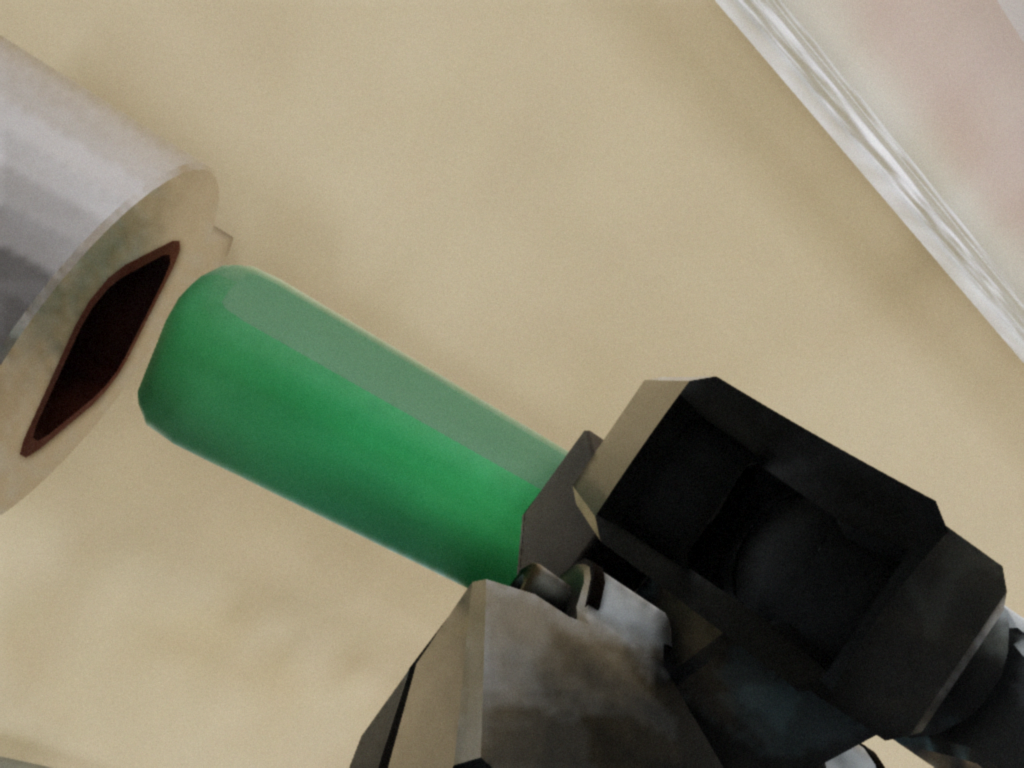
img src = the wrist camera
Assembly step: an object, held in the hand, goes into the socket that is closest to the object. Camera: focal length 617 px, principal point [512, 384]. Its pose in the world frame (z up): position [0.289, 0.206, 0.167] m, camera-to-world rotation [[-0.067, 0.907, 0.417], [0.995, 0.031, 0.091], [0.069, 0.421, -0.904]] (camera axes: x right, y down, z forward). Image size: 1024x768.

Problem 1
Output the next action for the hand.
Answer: Twist the object 14° clockwise, as seen from its rear end. Move the object 6 mm down in the image. Then push it straight in.

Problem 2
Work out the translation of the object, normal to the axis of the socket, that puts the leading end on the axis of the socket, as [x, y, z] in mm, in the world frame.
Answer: [4.2, -2.6, 2.8]

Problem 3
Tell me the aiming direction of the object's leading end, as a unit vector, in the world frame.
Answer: [-0.52, -0.86, -0.02]

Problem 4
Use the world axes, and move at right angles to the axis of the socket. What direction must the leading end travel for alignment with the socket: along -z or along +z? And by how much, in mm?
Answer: 3 mm +z

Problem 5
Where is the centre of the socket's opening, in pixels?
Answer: [106, 343]

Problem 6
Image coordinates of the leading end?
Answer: [169, 328]

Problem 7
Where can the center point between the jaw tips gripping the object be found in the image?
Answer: [546, 530]

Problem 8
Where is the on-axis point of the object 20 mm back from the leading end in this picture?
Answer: [303, 401]

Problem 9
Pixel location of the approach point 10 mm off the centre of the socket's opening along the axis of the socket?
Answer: [179, 381]

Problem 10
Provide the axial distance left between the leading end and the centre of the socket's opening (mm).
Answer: 5

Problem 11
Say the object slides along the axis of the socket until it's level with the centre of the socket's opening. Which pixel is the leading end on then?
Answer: [131, 308]
